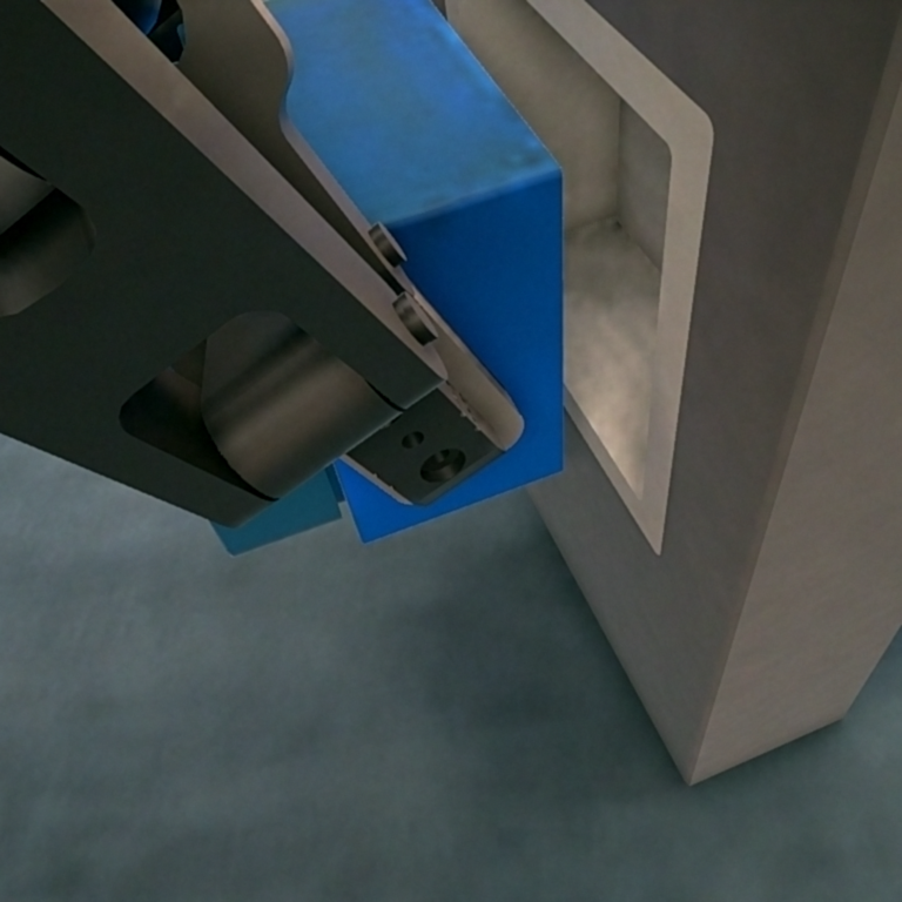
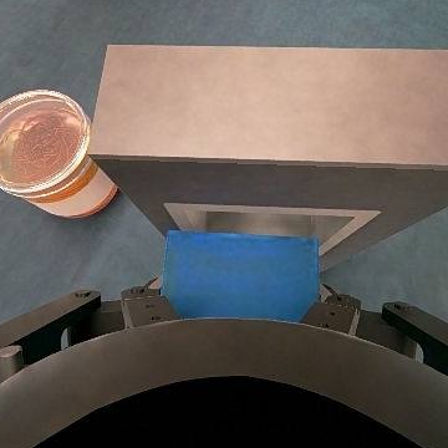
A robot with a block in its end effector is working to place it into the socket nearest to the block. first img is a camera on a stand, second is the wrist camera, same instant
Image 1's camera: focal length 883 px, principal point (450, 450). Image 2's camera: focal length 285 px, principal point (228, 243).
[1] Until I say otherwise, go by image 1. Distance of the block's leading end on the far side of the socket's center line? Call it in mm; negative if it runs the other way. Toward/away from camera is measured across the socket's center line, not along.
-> 10.9

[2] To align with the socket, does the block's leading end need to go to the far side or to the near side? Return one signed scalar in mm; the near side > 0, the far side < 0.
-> 10.9

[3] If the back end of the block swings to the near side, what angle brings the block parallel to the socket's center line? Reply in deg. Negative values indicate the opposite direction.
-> 0

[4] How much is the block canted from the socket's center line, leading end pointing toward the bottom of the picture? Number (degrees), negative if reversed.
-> 1

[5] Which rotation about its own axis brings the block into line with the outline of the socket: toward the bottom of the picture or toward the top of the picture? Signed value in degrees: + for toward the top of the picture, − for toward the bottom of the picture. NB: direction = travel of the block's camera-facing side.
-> 1
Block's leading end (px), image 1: (485, 227)
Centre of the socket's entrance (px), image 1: (549, 225)
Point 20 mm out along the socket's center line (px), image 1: (430, 267)
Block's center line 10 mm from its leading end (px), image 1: (429, 246)
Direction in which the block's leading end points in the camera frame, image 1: [0.93, -0.34, 0.13]
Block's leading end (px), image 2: (240, 251)
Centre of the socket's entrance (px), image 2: (261, 236)
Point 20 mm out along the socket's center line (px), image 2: (260, 275)
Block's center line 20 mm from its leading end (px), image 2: (239, 290)
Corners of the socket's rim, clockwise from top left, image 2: (184, 210), (356, 216), (312, 253), (203, 248)
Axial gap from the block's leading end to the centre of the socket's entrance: 7.2 mm
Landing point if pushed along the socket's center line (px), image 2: (241, 237)
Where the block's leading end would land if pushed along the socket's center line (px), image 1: (524, 214)
